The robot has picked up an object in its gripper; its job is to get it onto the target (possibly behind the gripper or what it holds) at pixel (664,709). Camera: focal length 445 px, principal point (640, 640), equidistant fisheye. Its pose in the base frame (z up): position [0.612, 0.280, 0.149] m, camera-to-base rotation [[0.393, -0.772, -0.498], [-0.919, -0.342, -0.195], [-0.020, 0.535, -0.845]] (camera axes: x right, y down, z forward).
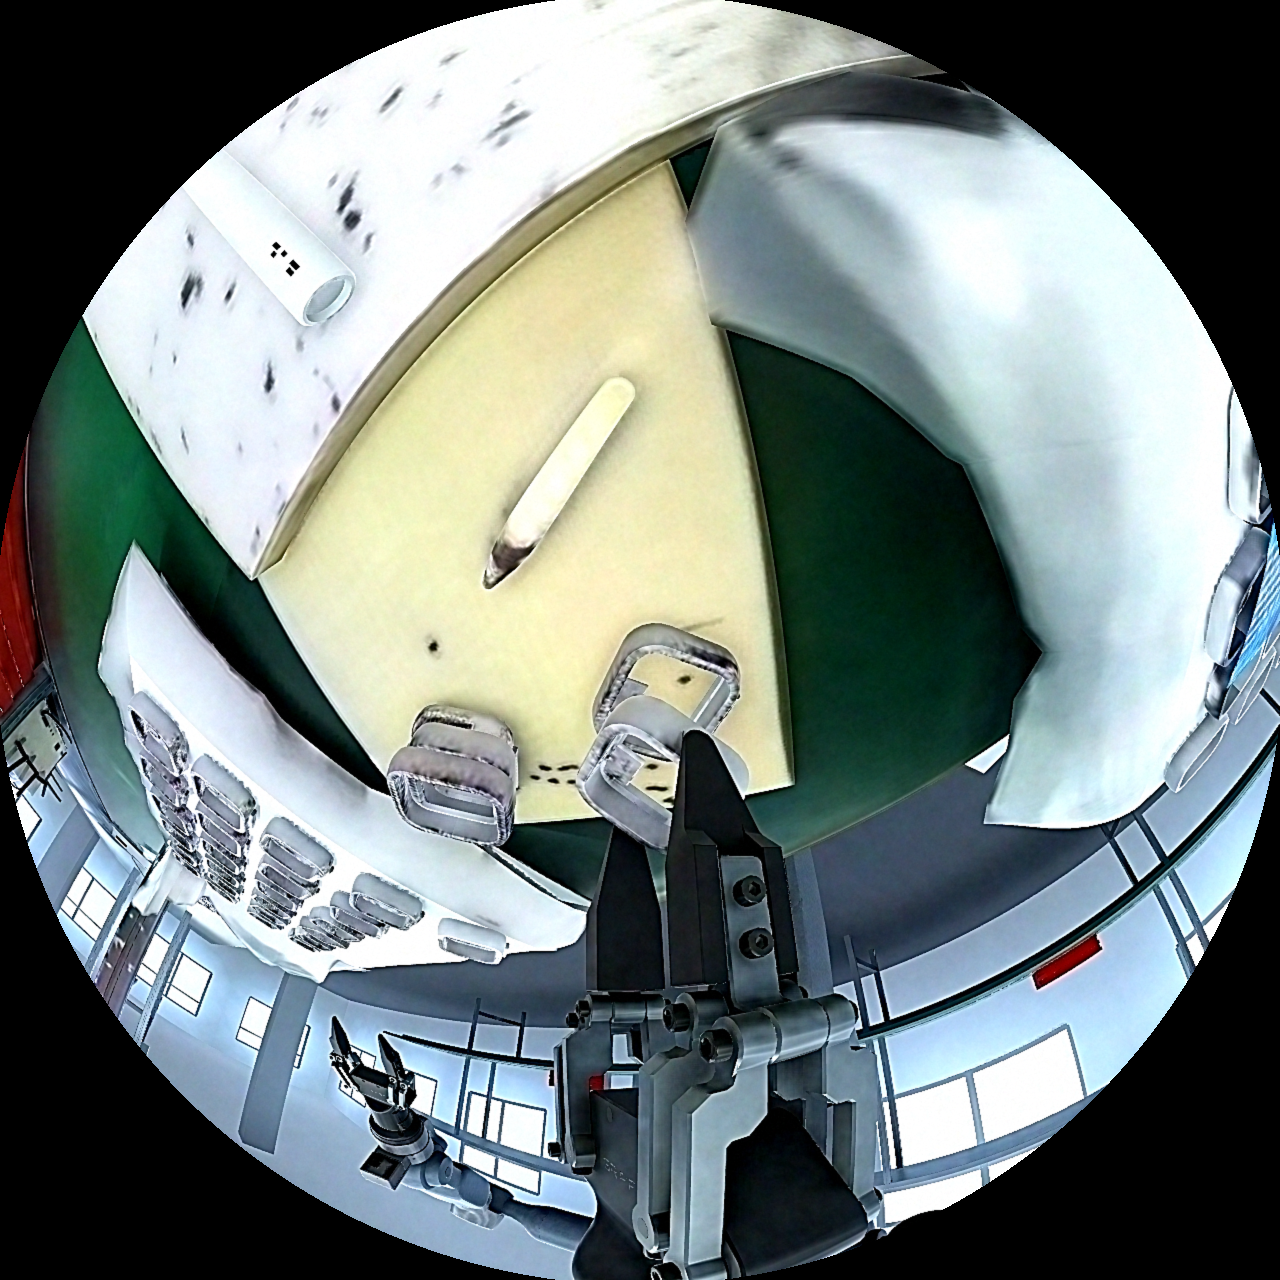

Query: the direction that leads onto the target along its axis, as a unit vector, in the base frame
[0.00, 0.00, -1.00]

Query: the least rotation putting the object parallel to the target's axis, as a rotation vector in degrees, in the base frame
[25, 10, 0]

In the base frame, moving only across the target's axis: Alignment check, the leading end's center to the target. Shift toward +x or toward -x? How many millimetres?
+x, 2 mm

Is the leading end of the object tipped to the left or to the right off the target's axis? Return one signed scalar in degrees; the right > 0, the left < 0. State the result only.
27

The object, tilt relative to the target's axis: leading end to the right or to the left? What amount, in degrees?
right, 27 deg

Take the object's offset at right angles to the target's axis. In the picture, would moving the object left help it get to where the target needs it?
No

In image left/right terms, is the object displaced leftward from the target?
Yes
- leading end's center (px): (663, 771)
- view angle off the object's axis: 52 deg
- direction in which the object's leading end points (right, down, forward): [0.47, -0.46, 0.75]
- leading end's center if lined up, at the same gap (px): (666, 767)
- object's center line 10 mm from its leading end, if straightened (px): (664, 797)
